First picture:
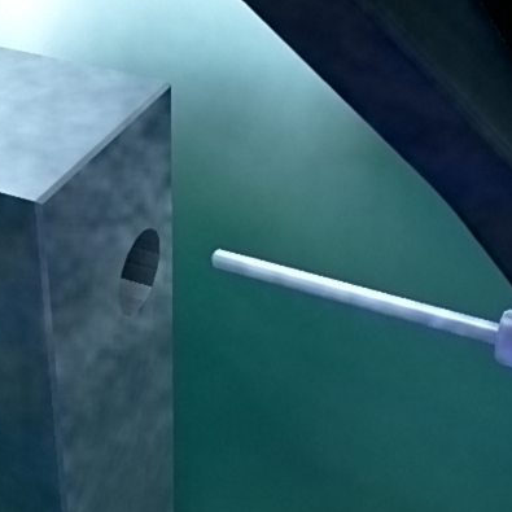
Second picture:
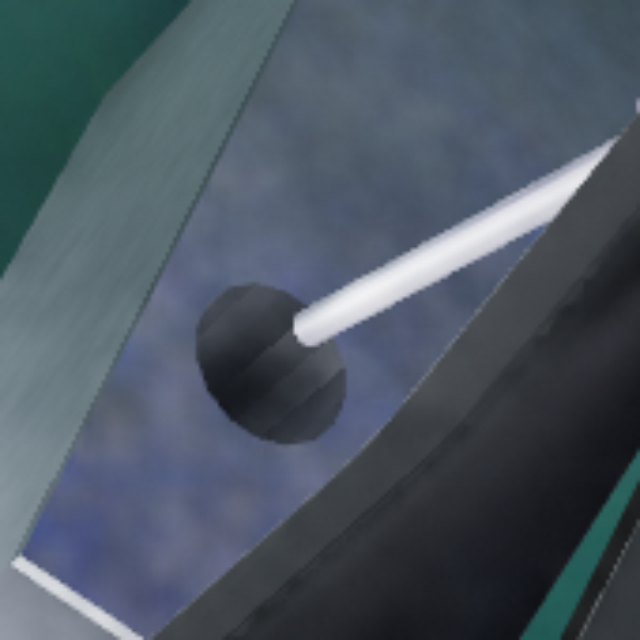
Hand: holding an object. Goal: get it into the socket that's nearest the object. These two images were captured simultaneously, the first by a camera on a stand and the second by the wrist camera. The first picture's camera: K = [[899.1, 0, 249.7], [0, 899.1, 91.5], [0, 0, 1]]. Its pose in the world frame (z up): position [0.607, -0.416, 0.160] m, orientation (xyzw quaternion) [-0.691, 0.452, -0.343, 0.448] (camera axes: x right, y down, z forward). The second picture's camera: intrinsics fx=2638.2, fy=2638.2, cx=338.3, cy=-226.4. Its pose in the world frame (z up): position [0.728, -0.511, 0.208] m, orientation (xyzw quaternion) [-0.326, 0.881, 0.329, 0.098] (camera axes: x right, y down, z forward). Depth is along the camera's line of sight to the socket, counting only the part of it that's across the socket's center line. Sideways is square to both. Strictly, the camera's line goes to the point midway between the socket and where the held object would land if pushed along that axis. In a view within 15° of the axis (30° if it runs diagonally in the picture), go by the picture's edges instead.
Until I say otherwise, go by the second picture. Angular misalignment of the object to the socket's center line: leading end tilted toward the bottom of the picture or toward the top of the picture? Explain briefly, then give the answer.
Leading end at [304, 330]
20 mm back along its center line: [493, 226]
If it were straight, that would be at [472, 184]
The difference has a component of 45.0 px toward the bottom of the picture
At about 17.05 px/mm, that's 45.0 / 17.05 = 2.6 mm
Its tail end leans asin(2.6 / 20) = 7° that way, so its leading end points toward the top of the picture
Answer: Up

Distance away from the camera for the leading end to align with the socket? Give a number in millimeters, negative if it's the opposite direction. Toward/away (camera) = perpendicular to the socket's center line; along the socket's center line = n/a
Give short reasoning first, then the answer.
The second picture: leading end at [304, 330], socket at [271, 362]
The first picture: leading end at [214, 257], socket at [140, 271]
Let g be the gap along the axis, d the offset away from the second picture's camera, and s the offset downward in the second picture
s ≈ -0.2 mm
In the second picture it looks 2.9 mm out along the axis: 0.64 g + 0.76 d = 2.9
In the first picture it looks 8.6 mm out along the axis: 0.93 g + 0.14 d - 0.35 s = 8.6
Solving: g = 9.8 mm, d = -4.5 mm
Answer: 4.5

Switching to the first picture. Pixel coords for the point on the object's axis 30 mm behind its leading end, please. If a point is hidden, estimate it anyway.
[443, 320]

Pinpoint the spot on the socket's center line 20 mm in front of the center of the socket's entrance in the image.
[283, 312]

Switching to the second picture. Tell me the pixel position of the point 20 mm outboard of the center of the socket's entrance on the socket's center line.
[428, 227]

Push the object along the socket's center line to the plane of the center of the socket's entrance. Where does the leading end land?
[230, 394]

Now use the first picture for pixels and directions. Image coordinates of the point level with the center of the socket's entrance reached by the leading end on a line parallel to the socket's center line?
[145, 238]

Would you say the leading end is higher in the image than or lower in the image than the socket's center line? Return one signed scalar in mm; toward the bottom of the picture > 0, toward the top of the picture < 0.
-4.3

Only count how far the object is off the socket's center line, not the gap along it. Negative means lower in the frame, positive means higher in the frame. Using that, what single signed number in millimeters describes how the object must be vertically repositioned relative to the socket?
-4.3 mm
